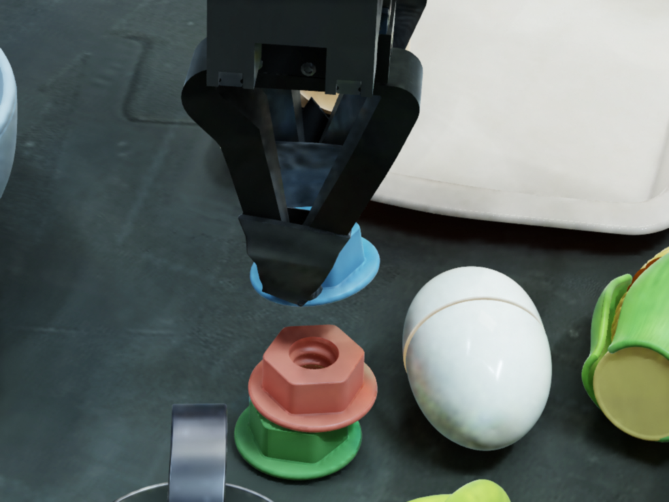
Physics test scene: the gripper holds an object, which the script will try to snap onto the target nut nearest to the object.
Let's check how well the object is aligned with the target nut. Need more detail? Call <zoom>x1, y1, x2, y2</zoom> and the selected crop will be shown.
<zoom>240, 190, 460, 410</zoom>
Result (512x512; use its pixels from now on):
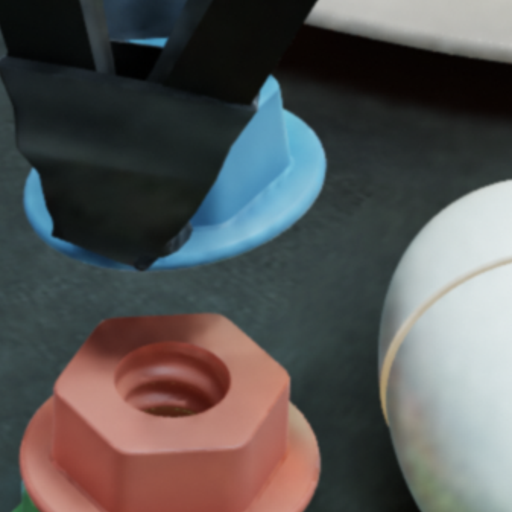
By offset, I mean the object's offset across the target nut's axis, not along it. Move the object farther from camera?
No
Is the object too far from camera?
Yes
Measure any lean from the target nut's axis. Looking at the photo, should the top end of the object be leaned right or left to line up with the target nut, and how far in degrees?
Right, 9°
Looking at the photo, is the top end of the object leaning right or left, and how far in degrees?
Left, 9°
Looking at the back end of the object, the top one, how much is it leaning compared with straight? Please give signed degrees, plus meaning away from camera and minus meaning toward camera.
+5°
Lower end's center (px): [176, 189]
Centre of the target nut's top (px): [171, 379]
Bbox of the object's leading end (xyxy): [25, 107, 327, 276]
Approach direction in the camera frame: [-0.03, 0.80, 0.60]
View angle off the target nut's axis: 50 degrees
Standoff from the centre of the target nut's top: 16.6 mm
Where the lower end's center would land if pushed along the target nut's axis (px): [172, 303]
